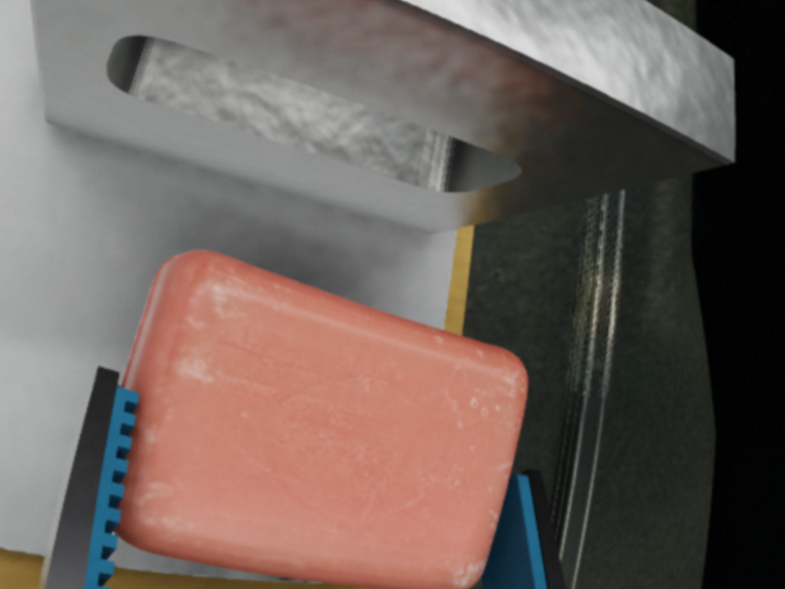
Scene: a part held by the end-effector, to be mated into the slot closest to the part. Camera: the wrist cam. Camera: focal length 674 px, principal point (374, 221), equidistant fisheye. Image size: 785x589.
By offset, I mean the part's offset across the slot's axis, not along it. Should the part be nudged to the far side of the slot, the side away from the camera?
No

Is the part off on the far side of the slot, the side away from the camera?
Yes

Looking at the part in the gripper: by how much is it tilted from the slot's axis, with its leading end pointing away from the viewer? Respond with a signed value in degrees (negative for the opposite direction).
3

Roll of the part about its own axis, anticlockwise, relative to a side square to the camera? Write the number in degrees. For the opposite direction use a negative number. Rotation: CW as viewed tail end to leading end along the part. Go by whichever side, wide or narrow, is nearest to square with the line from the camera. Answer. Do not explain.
-24

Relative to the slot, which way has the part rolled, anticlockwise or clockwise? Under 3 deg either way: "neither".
neither
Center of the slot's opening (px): (316, 125)
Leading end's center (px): (357, 305)
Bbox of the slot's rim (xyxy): [106, 38, 519, 192]
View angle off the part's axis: 81 deg
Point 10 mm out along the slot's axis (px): (304, 174)
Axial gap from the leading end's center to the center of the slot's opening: 0.0307 m
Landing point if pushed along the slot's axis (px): (385, 160)
